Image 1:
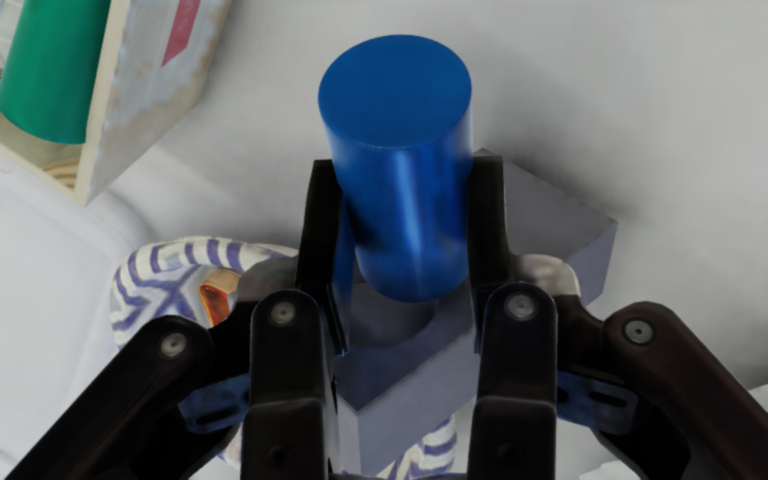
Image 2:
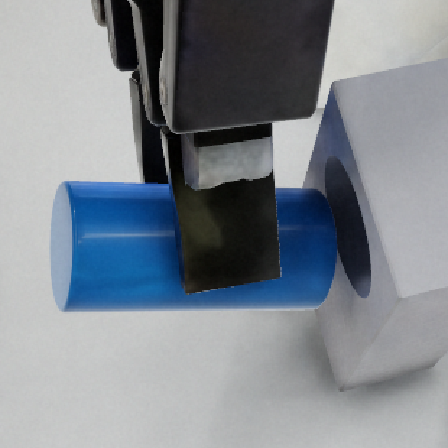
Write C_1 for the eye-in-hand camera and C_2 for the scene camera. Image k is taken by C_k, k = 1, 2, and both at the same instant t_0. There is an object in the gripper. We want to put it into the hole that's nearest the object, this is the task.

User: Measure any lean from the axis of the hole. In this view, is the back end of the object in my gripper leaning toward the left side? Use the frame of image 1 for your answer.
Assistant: Yes
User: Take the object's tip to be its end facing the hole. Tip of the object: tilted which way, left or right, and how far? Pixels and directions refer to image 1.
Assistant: 5° to the right
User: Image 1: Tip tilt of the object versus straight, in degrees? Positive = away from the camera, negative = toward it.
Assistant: +17°
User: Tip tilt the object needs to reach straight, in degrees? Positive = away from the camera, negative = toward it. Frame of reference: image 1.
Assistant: -17°
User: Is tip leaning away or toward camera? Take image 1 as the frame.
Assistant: away
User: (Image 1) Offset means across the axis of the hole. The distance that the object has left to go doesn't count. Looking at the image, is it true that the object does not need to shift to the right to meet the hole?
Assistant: Yes
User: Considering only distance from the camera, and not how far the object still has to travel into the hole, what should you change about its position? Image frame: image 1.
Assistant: Move it closer to the camera
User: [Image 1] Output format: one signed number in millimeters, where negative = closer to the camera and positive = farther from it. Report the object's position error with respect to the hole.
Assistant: 9.0
